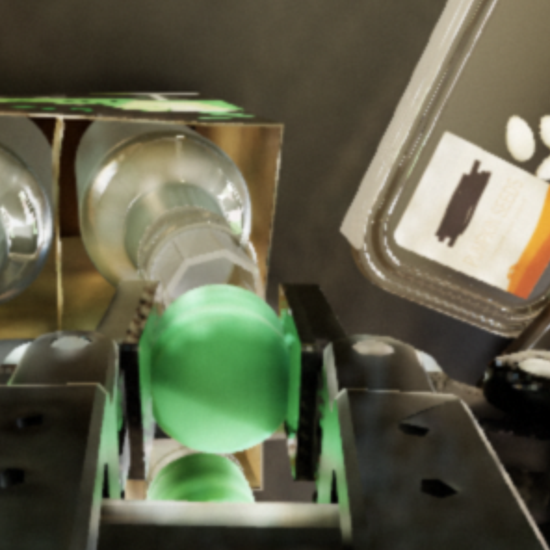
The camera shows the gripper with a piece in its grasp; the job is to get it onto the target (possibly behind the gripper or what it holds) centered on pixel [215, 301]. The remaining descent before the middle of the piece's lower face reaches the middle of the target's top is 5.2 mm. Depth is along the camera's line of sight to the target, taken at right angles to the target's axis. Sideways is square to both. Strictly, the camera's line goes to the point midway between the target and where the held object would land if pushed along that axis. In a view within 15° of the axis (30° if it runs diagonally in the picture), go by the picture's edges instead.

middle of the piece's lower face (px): (218, 349)
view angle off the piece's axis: 20°
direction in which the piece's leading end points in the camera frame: [0.01, -0.36, 0.93]
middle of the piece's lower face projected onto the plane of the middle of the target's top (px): (213, 338)
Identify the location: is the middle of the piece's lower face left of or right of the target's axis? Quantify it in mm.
3.7 mm left
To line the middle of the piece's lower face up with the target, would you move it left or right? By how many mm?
3.7 mm right
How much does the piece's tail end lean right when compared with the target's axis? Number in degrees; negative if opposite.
-8
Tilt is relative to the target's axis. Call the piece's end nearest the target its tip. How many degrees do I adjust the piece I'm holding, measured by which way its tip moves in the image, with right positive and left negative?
-8°
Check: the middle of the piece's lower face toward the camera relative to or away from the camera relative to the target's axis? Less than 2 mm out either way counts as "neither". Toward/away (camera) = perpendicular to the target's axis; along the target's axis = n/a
away
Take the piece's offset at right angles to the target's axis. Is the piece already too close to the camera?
No
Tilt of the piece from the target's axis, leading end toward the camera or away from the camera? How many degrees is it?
9° away
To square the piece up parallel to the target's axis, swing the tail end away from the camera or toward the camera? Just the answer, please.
away
